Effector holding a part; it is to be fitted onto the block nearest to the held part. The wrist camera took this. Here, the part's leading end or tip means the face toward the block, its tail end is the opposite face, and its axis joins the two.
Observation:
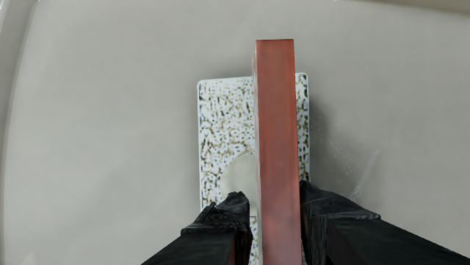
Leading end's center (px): (272, 186)
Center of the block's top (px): (254, 181)
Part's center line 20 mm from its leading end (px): (278, 187)
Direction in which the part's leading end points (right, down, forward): [0.00, 0.08, 1.00]
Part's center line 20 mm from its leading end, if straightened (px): (278, 186)
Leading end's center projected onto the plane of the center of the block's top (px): (268, 185)
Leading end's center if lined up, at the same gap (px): (256, 182)

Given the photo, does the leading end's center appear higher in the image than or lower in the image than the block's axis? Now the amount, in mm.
Lower, 1 mm

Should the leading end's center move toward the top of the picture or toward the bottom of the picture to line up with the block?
Up

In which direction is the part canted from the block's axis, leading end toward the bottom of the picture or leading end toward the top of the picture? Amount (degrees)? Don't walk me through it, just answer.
0°

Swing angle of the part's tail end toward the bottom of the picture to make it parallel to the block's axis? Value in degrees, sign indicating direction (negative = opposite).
0

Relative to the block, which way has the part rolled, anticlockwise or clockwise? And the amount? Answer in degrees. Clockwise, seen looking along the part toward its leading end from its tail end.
Anticlockwise, 1°

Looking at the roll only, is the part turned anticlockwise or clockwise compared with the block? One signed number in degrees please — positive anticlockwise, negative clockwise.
1
